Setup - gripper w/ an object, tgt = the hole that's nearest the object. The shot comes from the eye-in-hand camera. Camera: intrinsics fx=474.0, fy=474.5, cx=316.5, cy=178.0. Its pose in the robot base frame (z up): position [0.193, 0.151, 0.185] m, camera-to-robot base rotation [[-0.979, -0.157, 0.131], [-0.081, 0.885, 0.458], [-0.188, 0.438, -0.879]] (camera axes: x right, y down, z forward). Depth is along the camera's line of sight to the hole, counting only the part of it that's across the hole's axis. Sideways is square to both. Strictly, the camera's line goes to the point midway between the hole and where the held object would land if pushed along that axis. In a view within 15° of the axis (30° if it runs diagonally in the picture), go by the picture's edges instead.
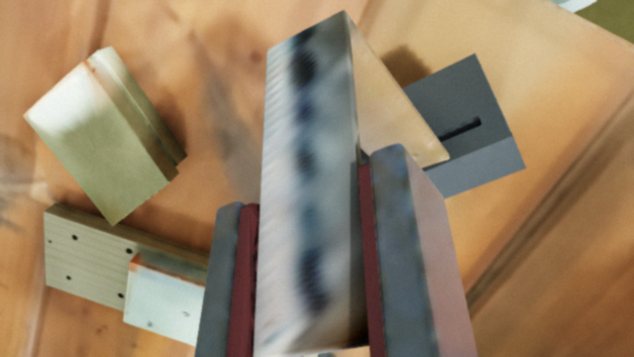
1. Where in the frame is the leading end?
(419, 166)

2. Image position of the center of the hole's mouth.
(449, 133)

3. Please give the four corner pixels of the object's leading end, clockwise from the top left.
(390, 172), (449, 153), (450, 159), (390, 178)

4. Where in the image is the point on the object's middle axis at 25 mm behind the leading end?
(383, 123)

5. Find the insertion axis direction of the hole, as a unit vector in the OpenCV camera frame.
[0.51, 0.44, 0.74]

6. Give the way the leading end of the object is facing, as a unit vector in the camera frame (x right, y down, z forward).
[0.53, 0.44, 0.73]

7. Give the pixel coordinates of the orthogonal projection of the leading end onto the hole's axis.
(443, 123)

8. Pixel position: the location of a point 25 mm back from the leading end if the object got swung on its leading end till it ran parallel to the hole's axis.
(385, 122)

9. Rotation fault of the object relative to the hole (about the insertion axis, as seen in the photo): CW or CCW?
CW

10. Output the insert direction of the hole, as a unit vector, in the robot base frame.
[-0.47, 0.69, -0.55]

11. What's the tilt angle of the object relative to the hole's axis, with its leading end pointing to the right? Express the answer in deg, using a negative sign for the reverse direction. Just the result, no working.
1

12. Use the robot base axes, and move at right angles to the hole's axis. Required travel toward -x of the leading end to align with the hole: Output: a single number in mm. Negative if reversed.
5.3

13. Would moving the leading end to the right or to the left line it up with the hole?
Right

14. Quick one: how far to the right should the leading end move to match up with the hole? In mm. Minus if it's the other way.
13.0

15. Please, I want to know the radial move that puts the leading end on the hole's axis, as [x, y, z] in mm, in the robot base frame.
[-5.3, -11.2, -9.4]

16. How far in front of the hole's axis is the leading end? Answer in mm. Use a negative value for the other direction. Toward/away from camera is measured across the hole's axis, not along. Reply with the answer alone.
8.7

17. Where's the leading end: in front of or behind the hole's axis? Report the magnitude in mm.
In front, 8.7 mm

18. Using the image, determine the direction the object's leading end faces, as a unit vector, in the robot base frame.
[-0.49, 0.68, -0.55]

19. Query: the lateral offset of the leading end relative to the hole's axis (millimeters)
15.6 mm

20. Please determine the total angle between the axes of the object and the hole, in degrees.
1 degree
